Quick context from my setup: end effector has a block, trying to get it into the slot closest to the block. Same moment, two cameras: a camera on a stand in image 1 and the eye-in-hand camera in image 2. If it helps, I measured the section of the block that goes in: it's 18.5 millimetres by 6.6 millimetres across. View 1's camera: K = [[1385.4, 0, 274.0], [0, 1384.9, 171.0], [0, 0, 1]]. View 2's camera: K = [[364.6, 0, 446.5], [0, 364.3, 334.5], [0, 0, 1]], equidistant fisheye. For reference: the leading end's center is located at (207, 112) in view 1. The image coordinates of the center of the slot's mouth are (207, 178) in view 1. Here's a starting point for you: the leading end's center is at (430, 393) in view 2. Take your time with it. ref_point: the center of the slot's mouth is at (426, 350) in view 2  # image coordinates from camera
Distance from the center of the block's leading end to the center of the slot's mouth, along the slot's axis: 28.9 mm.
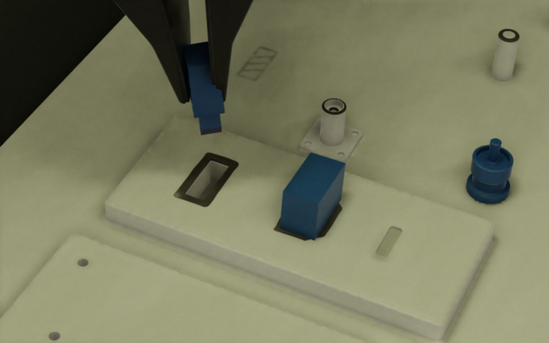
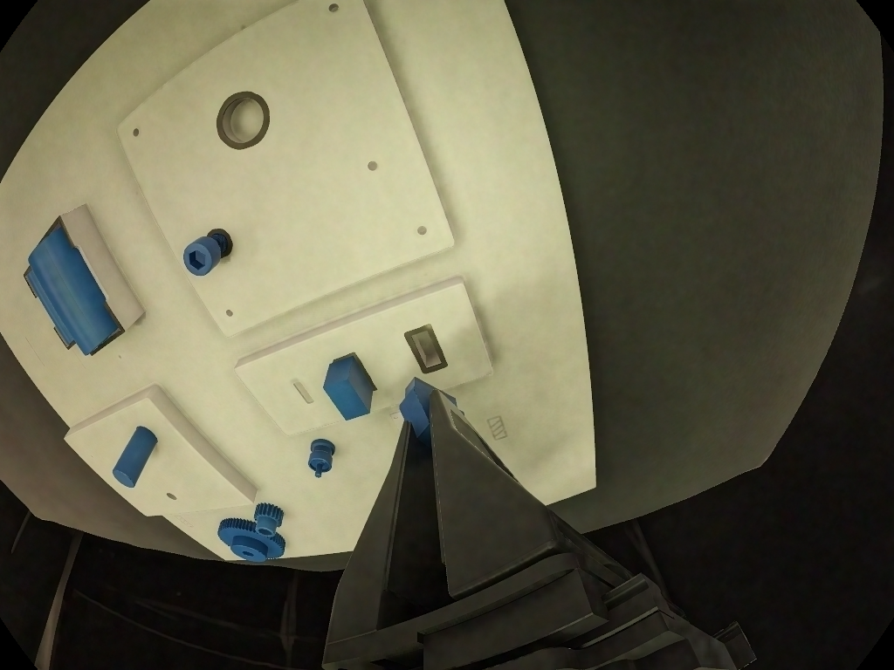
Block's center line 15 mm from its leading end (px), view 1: (202, 79)
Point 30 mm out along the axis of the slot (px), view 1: (207, 109)
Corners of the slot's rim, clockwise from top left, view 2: (410, 335), (427, 330), (442, 364), (426, 369)
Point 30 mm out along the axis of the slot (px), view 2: (431, 396)
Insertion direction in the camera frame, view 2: [-0.10, -0.53, 0.84]
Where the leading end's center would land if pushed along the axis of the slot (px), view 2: (426, 350)
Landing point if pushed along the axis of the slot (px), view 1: (207, 179)

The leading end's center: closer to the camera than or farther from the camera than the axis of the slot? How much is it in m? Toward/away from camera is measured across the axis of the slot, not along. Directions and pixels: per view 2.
0.0002 m closer

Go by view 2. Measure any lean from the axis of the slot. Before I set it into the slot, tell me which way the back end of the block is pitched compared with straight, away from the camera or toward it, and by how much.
Toward the camera by 8°

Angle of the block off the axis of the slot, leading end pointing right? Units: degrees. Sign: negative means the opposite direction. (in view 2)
1

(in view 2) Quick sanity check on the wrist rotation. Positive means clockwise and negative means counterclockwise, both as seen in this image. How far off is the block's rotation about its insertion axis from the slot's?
-36°

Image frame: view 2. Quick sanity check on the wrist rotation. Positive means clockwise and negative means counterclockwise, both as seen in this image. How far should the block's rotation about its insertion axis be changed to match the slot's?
36°
